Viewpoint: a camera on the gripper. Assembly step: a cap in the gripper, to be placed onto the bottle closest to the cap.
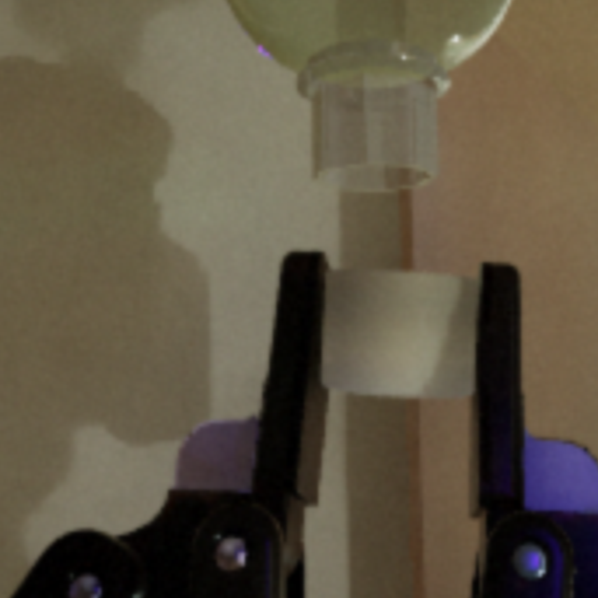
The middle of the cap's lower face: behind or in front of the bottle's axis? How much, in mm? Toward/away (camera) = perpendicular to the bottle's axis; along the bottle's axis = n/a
Hard to tell from this view: somewhere between 9 mm in front and 3 mm behind. A closer look or another angle would help.
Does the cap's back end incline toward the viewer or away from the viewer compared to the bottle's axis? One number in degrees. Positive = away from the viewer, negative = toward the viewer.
2
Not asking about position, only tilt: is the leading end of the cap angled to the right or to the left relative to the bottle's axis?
Right
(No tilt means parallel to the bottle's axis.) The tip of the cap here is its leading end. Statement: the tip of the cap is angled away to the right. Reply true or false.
true
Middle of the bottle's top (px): (375, 178)
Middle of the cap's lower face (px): (404, 277)
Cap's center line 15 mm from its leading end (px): (399, 365)
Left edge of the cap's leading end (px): (323, 272)
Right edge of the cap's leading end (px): (485, 282)
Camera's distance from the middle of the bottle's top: 14.2 cm
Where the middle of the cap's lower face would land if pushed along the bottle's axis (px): (401, 173)
